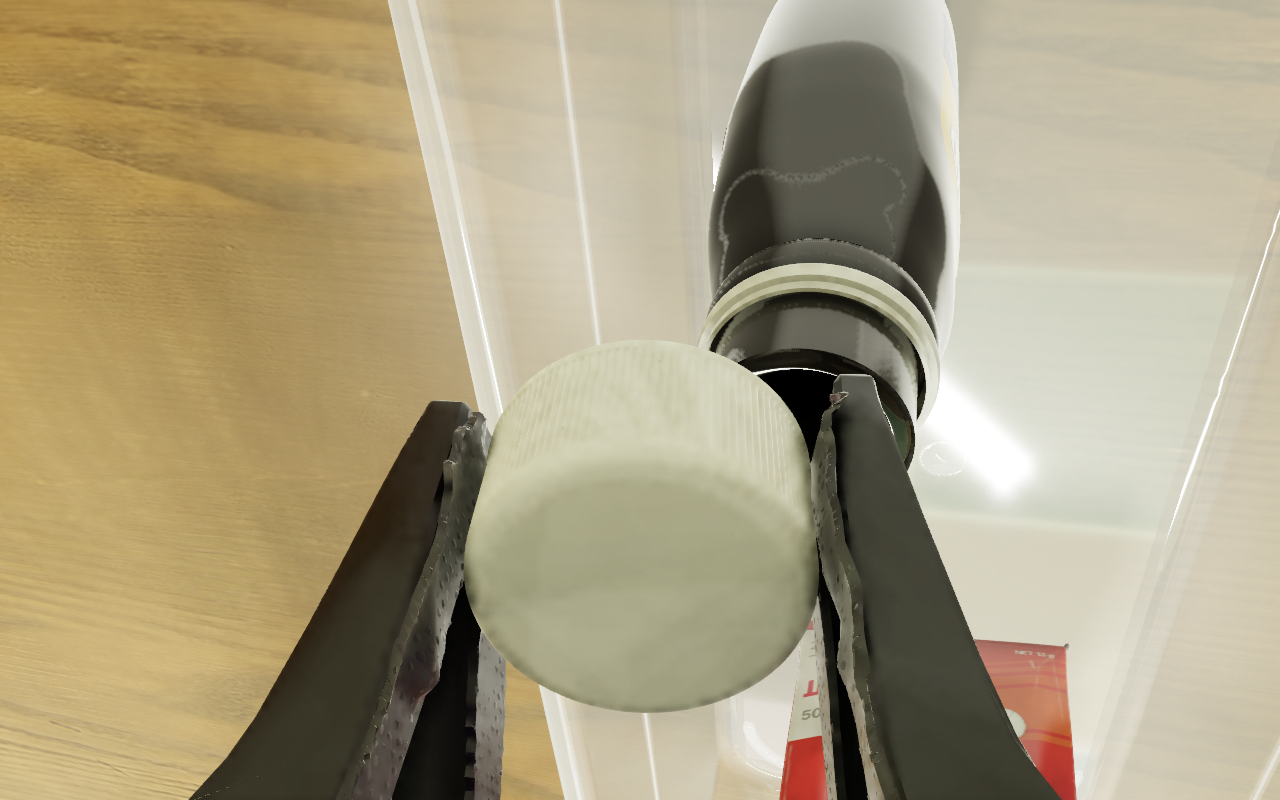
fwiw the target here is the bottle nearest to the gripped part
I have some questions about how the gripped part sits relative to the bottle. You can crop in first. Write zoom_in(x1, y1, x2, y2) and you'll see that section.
zoom_in(270, 0, 1050, 780)
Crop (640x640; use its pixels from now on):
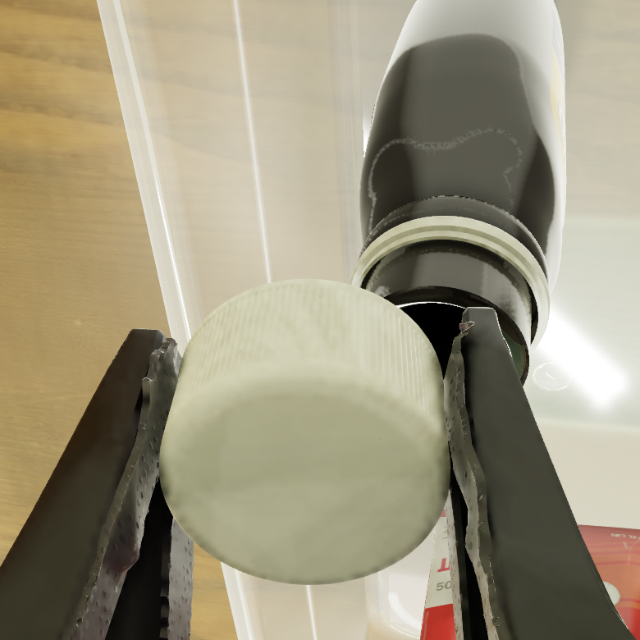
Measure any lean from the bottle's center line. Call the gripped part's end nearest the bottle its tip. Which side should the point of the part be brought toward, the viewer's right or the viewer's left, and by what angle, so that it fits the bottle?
The viewer's right, 9°
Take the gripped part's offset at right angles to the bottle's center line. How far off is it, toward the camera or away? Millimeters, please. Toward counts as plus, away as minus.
+9 mm
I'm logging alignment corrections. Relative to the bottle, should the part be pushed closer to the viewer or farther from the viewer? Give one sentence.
It should be pushed farther from the viewer.
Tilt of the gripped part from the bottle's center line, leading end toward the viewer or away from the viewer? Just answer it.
Away
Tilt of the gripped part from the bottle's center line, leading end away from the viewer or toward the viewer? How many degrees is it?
7° away
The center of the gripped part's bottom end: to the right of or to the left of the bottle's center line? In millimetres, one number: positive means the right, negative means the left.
-14
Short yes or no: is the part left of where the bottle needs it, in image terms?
Yes
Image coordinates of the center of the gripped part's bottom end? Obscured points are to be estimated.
(310, 392)
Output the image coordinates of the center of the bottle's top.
(437, 361)
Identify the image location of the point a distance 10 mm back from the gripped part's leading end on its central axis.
(305, 450)
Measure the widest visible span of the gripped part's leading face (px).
263
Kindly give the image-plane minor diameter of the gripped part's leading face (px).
211
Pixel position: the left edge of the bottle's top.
(349, 340)
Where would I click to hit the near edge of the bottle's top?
(458, 291)
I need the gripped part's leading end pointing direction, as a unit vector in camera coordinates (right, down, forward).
[0.05, -0.54, 0.84]
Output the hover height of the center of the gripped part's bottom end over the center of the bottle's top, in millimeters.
21
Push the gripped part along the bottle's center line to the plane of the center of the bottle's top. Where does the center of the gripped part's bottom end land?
(346, 285)
